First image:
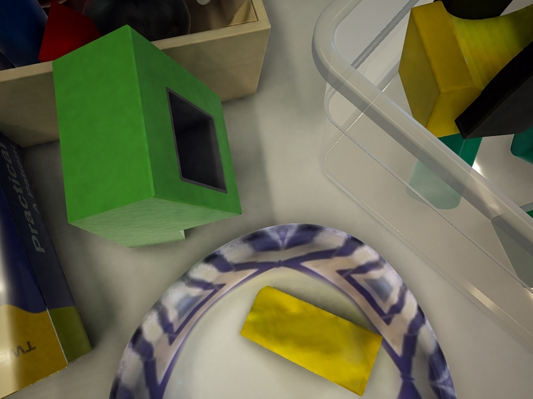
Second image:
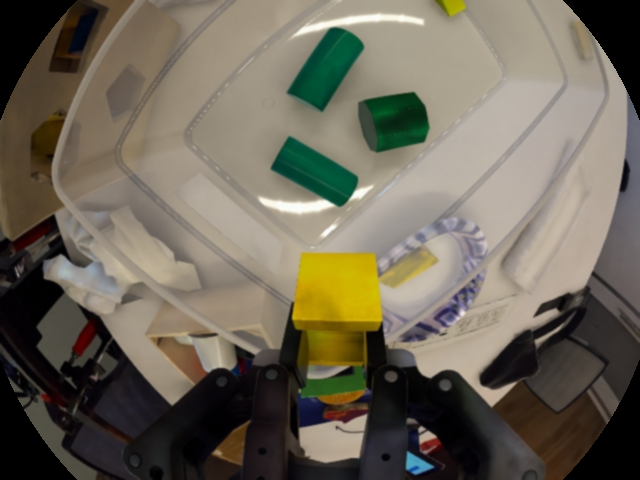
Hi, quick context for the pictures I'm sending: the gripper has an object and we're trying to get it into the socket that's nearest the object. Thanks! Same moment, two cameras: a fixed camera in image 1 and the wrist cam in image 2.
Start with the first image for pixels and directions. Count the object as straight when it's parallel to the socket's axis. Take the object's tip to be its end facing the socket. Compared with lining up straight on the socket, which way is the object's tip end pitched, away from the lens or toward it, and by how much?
Toward the lens, 10°
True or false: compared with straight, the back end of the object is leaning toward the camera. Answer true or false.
false
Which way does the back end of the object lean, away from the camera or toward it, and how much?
Away from the camera, 10 degrees.
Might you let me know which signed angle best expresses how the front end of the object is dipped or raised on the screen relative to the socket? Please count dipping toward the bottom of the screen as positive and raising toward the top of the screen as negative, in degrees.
-6°
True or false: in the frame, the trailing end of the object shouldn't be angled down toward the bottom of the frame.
True
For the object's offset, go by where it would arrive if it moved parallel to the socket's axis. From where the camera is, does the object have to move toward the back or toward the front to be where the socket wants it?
front
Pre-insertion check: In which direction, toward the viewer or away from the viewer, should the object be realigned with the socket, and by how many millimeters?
Toward the viewer, 3.5 mm
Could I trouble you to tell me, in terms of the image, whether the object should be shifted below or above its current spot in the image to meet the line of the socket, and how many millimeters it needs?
Above, 2.7 mm
